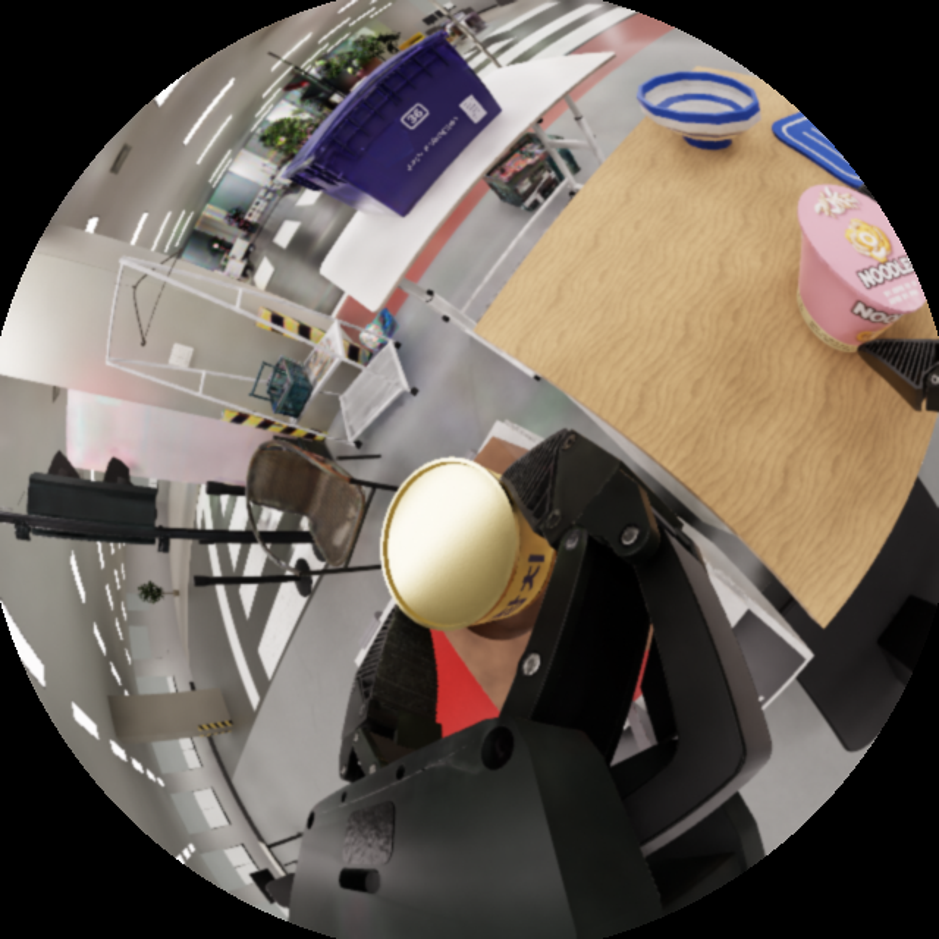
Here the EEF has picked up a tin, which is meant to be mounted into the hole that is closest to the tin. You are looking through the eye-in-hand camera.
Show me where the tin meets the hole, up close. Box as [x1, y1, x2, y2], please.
[320, 350, 660, 690]
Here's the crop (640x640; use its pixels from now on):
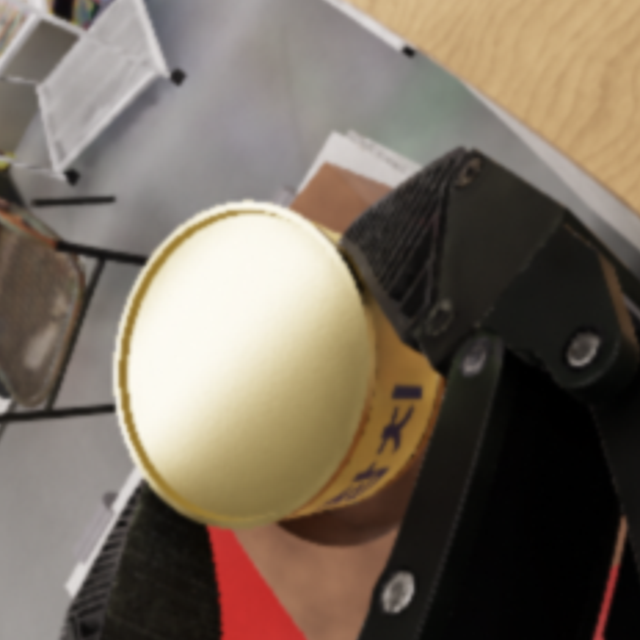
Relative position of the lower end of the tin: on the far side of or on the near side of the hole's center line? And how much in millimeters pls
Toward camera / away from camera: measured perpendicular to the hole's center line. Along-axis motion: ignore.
9.6 mm to the near side
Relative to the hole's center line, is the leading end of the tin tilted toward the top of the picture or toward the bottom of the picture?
down
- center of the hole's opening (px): [321, 425]
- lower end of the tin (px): [316, 372]
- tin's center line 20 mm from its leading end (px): [273, 368]
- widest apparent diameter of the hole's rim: 250 px
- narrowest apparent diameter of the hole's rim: 213 px
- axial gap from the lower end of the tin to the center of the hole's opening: 11.7 mm
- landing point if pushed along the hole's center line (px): [338, 369]
